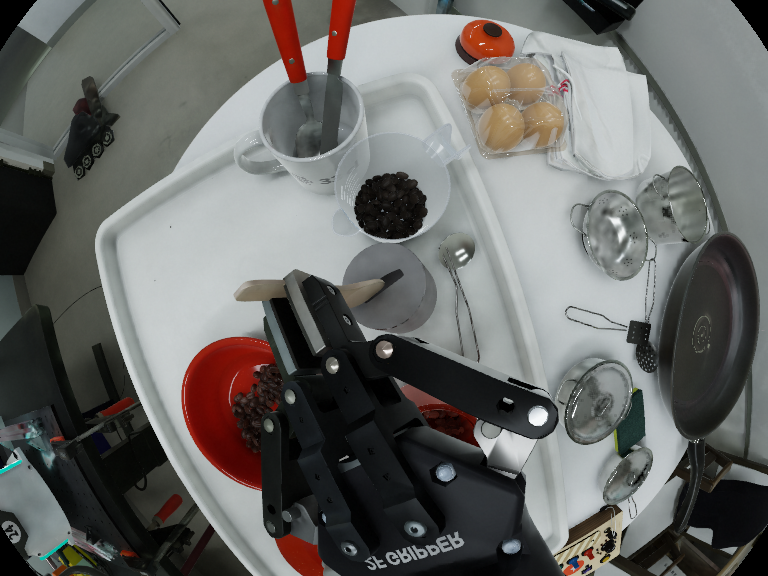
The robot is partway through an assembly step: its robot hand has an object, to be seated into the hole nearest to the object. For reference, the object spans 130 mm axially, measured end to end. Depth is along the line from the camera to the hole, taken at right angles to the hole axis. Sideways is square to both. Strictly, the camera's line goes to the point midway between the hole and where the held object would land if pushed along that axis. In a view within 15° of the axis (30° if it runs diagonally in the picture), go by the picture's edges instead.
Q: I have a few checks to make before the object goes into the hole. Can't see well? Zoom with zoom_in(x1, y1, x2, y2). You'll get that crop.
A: zoom_in(320, 230, 430, 340)
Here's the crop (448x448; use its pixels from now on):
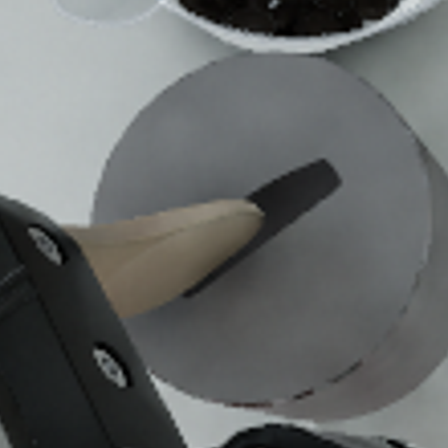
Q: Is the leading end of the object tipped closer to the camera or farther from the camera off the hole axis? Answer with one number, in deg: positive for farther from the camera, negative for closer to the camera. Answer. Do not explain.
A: +5
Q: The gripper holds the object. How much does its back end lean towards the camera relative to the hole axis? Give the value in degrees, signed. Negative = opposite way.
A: +5
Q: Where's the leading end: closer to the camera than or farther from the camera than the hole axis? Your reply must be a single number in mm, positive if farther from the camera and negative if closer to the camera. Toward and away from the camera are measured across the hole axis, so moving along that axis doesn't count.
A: +1.9
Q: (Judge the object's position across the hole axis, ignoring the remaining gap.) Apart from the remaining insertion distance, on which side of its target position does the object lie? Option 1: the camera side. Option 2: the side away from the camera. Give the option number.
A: 2
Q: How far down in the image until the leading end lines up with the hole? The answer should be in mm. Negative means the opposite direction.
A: -8.4
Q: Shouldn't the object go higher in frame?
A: Yes
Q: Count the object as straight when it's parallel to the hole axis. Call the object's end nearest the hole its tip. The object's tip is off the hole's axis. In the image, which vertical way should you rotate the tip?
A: Down
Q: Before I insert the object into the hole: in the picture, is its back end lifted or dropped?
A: Dropped
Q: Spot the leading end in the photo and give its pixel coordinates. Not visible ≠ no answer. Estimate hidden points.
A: [218, 259]
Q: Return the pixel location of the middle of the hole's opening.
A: [251, 223]
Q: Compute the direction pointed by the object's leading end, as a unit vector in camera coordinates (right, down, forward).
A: [0.34, 0.03, 0.94]
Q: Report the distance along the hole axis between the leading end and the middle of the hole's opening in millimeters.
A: 0.8 mm
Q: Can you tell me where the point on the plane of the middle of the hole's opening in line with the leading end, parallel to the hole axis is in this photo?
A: [219, 260]
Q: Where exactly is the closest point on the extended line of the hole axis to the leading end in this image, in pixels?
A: [249, 222]
